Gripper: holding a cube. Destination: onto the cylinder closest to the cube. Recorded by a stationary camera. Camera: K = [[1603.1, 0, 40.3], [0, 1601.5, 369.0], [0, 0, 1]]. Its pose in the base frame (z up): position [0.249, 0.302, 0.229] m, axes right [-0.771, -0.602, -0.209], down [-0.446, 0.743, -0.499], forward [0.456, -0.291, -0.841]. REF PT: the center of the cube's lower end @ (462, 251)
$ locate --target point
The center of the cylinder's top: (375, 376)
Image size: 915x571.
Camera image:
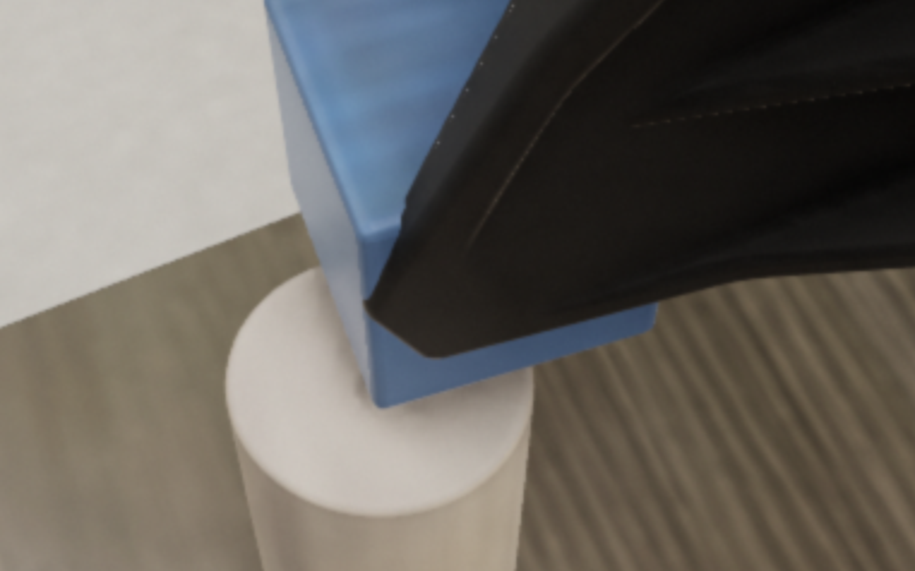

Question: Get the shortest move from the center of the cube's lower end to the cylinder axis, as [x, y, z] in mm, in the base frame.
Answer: [0.5, 15.2, 0.0]

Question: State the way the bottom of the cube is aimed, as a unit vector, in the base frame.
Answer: [-0.02, 0.00, -1.00]

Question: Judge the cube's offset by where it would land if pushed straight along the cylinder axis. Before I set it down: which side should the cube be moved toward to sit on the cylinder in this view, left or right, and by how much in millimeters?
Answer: Left, 9 millimeters

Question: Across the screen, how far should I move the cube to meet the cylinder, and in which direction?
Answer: 9 mm to the left

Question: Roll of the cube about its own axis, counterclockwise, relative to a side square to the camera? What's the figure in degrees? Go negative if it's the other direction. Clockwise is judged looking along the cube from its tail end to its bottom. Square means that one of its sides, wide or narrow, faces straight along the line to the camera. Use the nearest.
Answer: 19

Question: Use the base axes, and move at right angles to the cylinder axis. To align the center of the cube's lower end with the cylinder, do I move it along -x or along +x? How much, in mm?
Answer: +x, 1 mm

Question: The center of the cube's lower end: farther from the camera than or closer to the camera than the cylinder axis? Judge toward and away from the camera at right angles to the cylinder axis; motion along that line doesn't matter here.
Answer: farther

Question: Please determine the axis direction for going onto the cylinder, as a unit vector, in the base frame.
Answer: [0.00, 0.00, -1.00]

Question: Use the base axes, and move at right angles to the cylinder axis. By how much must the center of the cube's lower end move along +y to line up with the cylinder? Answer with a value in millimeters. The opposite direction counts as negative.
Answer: 15
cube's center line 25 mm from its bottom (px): (461, 88)
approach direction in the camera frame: [0.21, 0.50, 0.84]
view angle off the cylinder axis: 30°
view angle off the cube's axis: 34°
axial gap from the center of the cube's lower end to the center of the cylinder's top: 3 mm
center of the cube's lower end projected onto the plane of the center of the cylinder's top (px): (461, 266)
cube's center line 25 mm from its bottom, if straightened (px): (465, 89)
